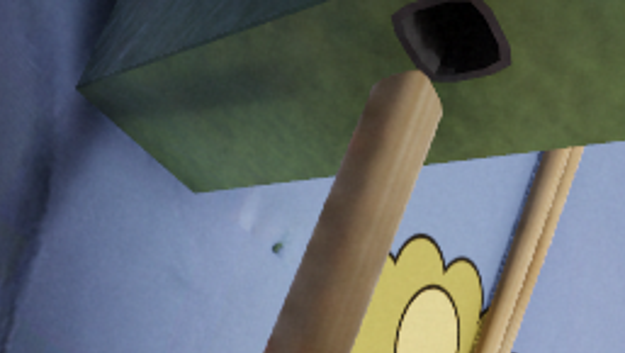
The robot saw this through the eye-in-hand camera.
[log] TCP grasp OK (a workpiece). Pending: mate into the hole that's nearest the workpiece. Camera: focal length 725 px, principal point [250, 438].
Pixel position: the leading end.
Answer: [410, 92]
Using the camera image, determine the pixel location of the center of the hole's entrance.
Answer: [451, 40]
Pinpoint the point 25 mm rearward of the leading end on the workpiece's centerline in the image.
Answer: [329, 296]
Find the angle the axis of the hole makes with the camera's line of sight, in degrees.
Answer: 50°
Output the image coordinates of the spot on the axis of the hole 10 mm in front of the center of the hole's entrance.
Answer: [417, 125]
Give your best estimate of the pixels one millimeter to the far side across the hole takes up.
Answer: 7.5
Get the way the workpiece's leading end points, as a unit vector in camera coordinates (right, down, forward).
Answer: [0.36, -0.90, 0.25]
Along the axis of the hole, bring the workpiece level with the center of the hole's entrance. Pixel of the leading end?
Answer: [425, 55]
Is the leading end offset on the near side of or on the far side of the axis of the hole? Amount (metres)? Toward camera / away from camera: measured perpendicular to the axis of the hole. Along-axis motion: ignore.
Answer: far side, 0.0032 m
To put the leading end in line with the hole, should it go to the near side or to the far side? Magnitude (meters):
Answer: near side, 0.0032 m
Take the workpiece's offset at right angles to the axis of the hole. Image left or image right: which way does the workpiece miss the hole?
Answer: Image left
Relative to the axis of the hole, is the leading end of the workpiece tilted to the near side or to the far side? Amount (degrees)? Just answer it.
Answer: far side, 6°
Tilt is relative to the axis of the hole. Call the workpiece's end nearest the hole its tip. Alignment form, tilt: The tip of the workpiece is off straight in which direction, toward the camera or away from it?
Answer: The tip is off straight by 6° away from the camera.
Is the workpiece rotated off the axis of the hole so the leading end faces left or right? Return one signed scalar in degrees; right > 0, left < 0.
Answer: 0
